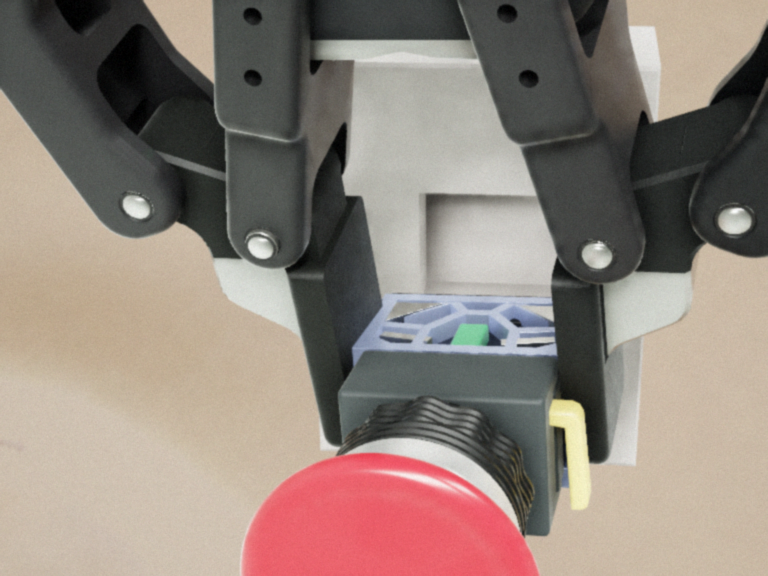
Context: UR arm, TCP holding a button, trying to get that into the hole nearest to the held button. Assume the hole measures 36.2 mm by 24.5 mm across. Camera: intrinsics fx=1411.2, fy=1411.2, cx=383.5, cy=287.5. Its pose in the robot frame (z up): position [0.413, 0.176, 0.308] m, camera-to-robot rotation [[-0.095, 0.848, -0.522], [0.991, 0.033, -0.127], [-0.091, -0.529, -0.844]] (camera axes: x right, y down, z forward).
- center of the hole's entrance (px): (512, 253)
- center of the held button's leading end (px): (491, 351)
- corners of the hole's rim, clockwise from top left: (418, 192), (608, 197), (603, 313), (420, 306)
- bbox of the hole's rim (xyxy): [418, 192, 608, 313]
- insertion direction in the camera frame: [0.13, -0.43, 0.89]
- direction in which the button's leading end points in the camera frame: [0.24, -0.38, 0.89]
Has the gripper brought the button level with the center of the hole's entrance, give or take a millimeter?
no
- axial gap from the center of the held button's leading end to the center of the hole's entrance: 34 mm
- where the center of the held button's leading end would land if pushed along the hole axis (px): (501, 269)
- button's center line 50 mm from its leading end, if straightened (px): (470, 516)
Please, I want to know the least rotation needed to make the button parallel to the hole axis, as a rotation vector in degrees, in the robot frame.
[-4, 3, 6]
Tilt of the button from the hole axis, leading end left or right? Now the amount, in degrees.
right, 7 degrees
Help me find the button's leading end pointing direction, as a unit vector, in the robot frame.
[-0.81, 0.12, -0.58]
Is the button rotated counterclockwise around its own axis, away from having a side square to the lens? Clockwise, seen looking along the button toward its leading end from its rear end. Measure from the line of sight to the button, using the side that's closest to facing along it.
yes
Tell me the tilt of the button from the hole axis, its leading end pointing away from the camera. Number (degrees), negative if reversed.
3
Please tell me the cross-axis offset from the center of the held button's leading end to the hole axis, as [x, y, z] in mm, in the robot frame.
[-1.9, 2.0, 3.0]
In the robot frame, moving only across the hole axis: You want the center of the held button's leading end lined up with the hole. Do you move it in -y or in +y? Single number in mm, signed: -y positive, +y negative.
-2
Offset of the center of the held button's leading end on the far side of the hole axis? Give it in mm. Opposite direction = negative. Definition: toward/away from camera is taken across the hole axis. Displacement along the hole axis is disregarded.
4
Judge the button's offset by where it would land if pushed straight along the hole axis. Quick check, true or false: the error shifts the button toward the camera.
False
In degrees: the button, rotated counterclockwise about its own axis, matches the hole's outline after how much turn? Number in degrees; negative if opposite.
-4
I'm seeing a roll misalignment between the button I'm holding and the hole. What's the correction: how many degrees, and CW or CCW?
4° CW
